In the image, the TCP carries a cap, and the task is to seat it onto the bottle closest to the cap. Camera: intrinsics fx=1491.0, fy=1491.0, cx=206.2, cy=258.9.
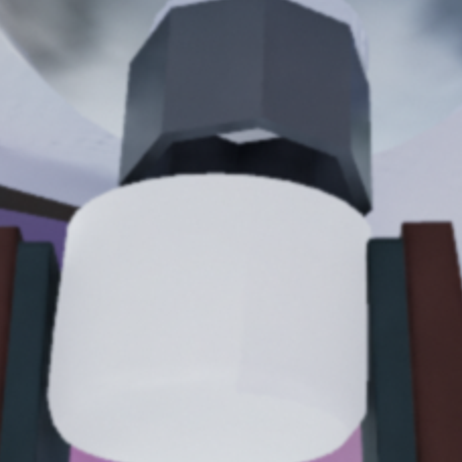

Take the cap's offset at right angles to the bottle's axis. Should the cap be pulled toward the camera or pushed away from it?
pulled

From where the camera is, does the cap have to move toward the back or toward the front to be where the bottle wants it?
front

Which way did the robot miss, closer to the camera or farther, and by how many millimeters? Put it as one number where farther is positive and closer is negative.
+2.1 mm

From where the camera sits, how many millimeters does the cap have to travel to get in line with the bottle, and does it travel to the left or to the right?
2.4 mm, to the right

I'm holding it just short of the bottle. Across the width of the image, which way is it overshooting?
To the left.

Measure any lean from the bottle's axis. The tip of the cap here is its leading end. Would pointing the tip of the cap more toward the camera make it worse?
Yes

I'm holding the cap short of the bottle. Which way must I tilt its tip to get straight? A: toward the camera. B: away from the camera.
B

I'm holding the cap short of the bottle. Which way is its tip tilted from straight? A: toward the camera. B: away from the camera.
A
